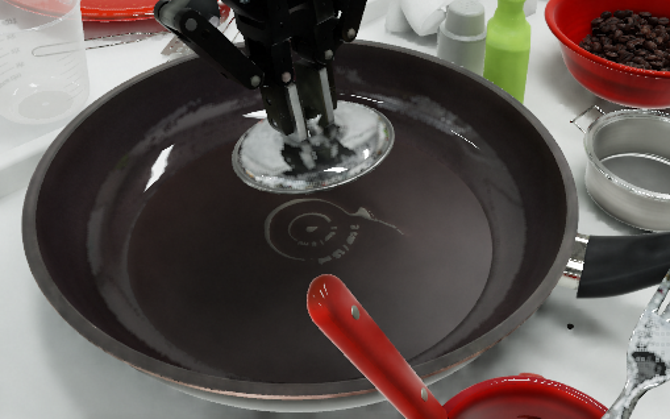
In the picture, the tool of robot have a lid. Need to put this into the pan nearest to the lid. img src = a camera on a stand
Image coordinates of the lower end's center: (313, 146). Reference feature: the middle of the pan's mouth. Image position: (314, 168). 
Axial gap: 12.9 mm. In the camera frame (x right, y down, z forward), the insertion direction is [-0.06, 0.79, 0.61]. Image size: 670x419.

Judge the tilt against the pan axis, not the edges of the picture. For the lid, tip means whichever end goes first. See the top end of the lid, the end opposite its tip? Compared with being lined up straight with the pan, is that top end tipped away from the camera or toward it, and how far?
Away from the camera, 5 degrees.
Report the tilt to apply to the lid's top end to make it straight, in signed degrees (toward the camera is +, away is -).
+5°
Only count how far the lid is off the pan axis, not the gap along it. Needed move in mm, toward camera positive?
4.6 mm
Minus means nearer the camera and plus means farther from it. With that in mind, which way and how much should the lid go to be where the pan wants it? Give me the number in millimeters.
-4.6 mm
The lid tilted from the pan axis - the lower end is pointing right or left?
right
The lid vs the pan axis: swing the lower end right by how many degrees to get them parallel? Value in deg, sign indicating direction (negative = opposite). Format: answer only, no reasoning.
-9
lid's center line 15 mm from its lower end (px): (309, 124)
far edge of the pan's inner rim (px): (310, 40)
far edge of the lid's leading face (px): (313, 105)
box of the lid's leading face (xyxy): [232, 104, 394, 195]
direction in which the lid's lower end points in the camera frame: [0.09, 0.82, 0.56]
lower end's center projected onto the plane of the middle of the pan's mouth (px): (314, 163)
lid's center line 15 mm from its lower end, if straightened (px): (313, 125)
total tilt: 10 deg
